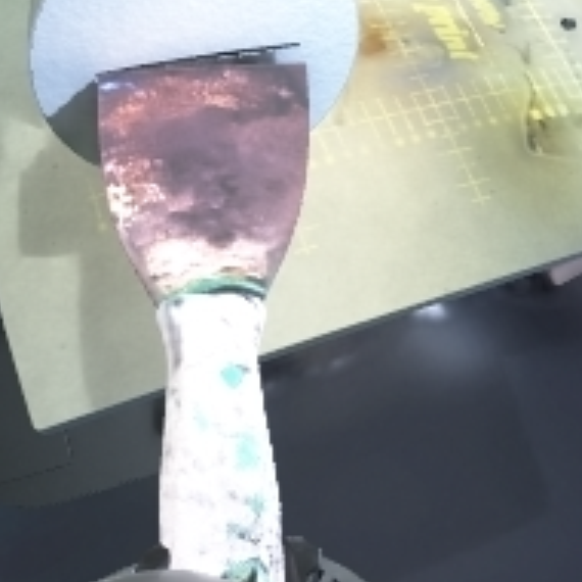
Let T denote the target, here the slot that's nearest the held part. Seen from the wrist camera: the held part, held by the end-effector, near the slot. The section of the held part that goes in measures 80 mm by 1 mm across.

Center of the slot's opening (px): [199, 57]
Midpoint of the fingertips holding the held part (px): [223, 566]
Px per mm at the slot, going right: 2.6
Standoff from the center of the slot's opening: 7.0 mm
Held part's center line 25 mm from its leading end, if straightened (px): [214, 100]
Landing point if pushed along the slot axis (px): [199, 58]
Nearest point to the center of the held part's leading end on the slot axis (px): [202, 66]

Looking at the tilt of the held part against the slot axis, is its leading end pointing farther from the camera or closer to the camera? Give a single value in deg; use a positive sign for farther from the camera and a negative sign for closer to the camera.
-9

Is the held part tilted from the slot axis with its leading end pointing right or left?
Right

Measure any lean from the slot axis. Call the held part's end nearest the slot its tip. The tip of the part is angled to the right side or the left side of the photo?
It is angled to the right side.
